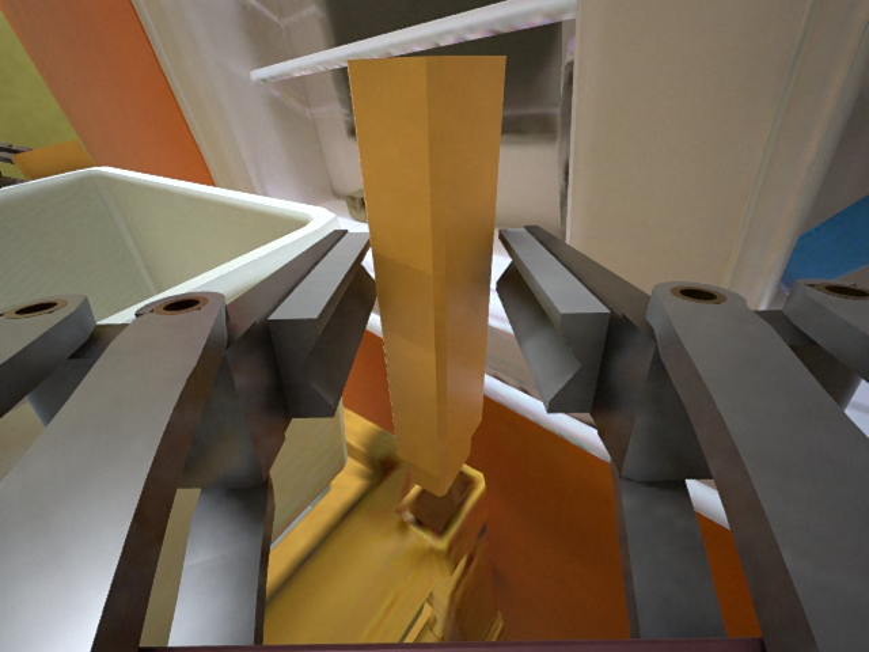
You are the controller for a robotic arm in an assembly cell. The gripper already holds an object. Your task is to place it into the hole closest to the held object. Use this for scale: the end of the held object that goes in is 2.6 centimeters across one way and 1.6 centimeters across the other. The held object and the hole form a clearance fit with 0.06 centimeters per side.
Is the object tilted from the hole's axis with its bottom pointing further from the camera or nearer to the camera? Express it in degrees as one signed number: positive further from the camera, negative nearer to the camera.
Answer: 2

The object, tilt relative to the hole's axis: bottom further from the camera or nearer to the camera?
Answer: Further

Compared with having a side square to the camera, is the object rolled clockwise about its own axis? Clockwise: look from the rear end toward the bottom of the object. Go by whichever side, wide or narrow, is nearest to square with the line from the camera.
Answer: Yes

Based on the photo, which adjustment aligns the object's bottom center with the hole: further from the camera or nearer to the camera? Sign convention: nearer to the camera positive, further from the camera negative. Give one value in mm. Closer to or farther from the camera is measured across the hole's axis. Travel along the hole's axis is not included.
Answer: 5

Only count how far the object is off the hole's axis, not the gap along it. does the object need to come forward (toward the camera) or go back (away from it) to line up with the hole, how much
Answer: forward, 5 mm

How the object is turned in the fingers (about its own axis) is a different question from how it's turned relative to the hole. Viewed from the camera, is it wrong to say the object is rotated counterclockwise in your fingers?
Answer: Yes

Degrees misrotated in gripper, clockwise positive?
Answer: +31°

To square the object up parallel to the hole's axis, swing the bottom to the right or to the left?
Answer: Right

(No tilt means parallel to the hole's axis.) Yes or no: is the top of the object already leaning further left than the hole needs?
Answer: no

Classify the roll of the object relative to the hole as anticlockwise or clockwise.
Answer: Anticlockwise

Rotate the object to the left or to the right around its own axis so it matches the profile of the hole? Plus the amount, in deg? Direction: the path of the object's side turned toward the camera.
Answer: Left, 7°
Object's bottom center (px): x=441, y=464
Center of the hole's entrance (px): x=439, y=494
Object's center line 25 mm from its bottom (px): x=440, y=425
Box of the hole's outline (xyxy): [404, 462, 473, 532]
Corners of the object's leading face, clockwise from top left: x=440, y=435, x=472, y=450, x=443, y=498, x=409, y=480
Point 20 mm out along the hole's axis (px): x=432, y=465
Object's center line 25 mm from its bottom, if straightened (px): x=432, y=425
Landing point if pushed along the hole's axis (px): x=445, y=481
